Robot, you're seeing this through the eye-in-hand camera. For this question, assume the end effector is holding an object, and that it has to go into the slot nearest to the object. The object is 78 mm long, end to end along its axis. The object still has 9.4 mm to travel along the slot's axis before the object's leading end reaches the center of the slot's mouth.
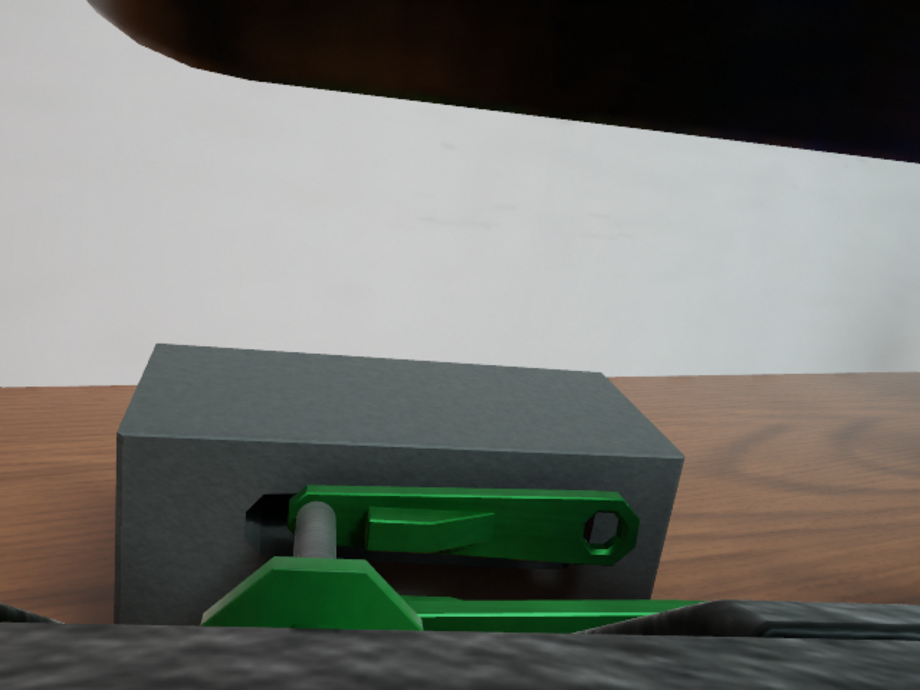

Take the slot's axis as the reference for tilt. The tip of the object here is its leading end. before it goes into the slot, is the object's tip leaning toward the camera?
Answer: no

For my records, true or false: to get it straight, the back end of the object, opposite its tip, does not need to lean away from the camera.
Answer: False

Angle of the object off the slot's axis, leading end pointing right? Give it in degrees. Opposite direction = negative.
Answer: 0.7

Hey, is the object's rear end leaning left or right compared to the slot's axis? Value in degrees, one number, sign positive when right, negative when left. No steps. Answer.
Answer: -0.7

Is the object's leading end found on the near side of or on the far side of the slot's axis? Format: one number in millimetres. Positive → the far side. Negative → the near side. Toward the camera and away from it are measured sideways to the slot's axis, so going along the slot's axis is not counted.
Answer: -5.2

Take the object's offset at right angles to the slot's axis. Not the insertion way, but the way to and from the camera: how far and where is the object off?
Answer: 5.2 mm too close to the camera
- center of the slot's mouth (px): (426, 528)
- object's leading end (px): (466, 517)
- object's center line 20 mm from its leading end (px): (485, 567)
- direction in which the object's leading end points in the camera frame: [-0.15, -0.22, 0.96]
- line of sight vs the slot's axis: 32.7 degrees
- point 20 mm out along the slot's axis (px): (444, 586)
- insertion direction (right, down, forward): [-0.20, -0.32, 0.93]
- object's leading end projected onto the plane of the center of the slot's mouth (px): (456, 493)
